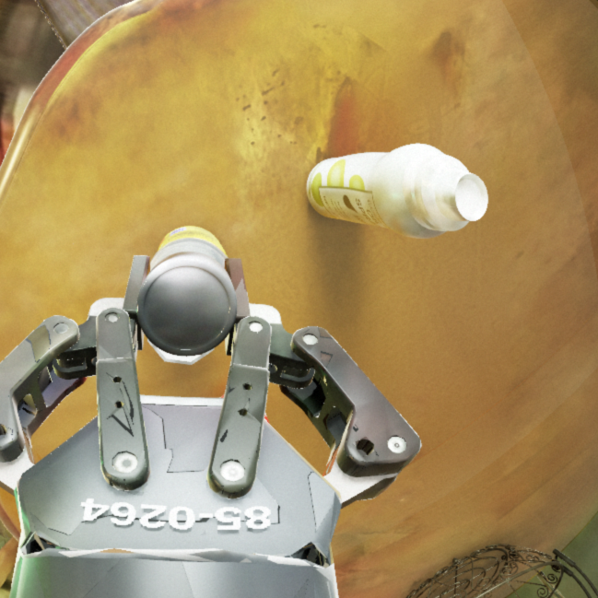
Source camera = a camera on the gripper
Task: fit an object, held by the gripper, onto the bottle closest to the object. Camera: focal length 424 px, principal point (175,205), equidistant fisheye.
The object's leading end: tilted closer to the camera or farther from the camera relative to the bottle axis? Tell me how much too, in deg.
0 degrees
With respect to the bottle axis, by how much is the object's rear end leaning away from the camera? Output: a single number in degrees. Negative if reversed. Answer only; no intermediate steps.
0
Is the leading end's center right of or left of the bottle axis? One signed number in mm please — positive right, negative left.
+1.1
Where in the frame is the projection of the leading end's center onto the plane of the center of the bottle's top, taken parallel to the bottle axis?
(188,289)
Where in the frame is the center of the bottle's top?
(182,333)
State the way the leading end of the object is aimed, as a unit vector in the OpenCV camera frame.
[0.05, -0.05, 1.00]
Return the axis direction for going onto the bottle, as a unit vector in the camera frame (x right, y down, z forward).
[0.04, -0.05, 1.00]
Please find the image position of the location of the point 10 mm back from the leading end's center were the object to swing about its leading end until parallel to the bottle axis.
(187,303)
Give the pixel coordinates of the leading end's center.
(187,296)
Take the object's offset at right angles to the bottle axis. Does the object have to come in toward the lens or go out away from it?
out
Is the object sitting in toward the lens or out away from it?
in
